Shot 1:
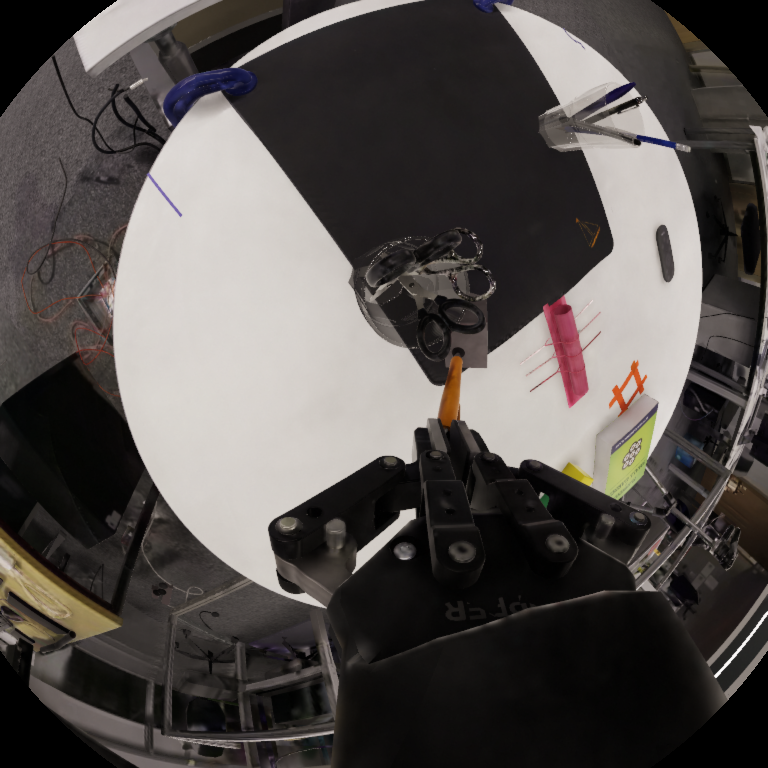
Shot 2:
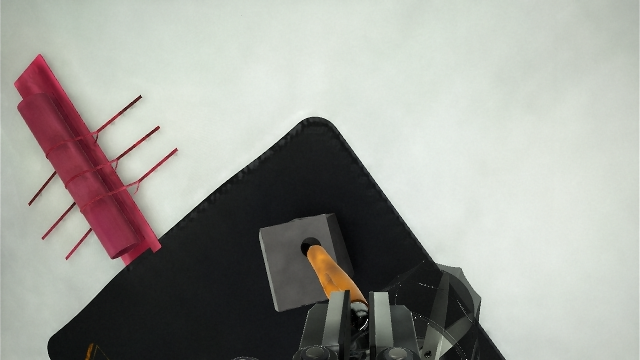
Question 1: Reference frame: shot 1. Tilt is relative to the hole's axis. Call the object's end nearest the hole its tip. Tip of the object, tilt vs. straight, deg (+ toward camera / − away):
-15°
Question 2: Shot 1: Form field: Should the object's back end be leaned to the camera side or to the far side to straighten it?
The back end should be leaned 15° to the far side.
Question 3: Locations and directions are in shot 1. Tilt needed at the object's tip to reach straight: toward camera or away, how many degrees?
Toward, 15°
